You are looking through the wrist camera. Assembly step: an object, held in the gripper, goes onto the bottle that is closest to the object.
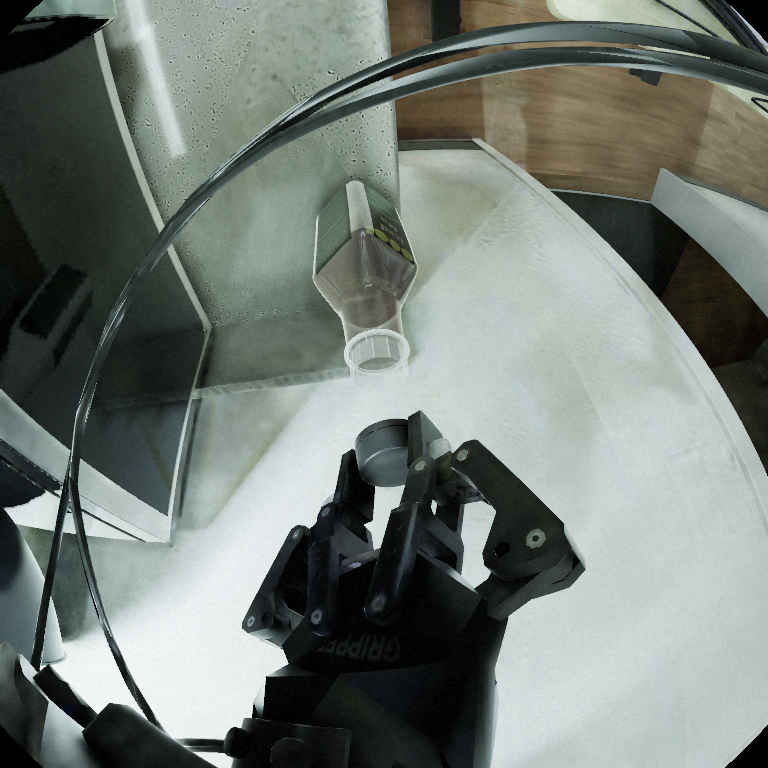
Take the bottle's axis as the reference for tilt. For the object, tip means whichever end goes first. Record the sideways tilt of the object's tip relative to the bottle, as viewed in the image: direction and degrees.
Left, 3.5°

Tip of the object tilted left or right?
Left

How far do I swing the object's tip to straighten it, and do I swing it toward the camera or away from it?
6.2°, toward the camera

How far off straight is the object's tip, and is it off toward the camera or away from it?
6.2°, away from the camera

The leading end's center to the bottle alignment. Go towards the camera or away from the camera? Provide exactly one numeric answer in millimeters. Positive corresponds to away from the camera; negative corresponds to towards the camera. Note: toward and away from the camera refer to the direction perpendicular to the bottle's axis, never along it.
-11.1

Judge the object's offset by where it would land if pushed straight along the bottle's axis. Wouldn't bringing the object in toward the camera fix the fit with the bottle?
Yes

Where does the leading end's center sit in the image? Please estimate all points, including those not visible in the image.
[389, 441]

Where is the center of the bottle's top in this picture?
[380, 375]

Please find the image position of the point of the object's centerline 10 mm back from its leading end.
[393, 456]

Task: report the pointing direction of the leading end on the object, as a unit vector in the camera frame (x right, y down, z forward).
[-0.17, -0.71, 0.69]

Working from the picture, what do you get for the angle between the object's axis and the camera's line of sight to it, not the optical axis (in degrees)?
55.9

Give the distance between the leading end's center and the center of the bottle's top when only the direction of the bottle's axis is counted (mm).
36.6

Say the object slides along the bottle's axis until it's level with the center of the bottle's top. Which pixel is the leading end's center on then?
[382, 386]

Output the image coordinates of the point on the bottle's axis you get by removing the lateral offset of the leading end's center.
[387, 431]
